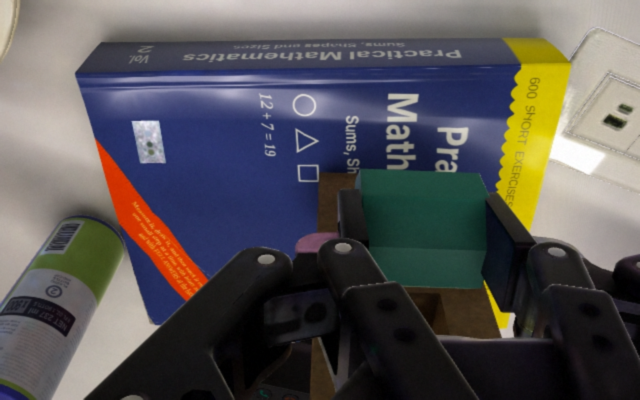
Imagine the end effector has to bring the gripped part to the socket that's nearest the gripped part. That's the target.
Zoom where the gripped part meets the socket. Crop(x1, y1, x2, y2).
crop(260, 100, 560, 400)
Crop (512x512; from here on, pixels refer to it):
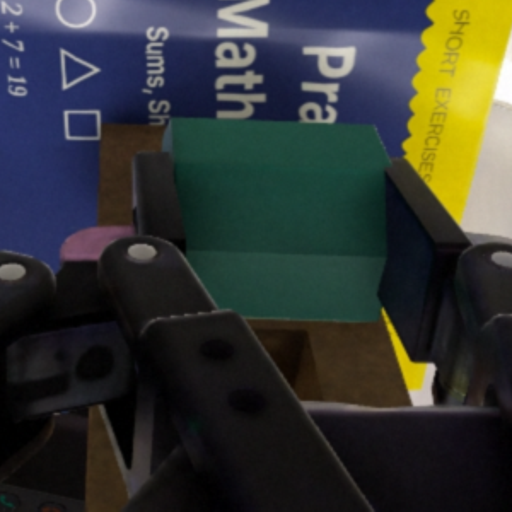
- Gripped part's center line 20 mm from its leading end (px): [265, 217]
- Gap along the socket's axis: 22 mm
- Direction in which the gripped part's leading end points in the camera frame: [-0.04, 0.82, 0.57]
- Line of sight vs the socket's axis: 41°
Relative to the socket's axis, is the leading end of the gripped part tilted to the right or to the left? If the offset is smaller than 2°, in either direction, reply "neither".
neither
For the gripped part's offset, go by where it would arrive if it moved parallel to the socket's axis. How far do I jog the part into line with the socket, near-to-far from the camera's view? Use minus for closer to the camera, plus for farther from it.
-9 mm
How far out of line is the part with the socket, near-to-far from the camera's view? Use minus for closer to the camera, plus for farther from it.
+9 mm
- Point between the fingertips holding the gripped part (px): [263, 196]
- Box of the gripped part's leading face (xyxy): [155, 260, 355, 327]
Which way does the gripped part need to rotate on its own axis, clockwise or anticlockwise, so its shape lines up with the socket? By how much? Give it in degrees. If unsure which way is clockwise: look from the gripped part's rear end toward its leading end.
1° clockwise
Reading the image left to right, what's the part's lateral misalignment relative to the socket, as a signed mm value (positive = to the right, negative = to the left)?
+2 mm
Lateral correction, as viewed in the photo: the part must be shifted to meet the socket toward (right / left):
Left
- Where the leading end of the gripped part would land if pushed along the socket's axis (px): [239, 364]
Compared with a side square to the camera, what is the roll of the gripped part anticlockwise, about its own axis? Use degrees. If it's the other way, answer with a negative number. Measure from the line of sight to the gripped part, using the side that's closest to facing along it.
14
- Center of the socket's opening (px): [226, 394]
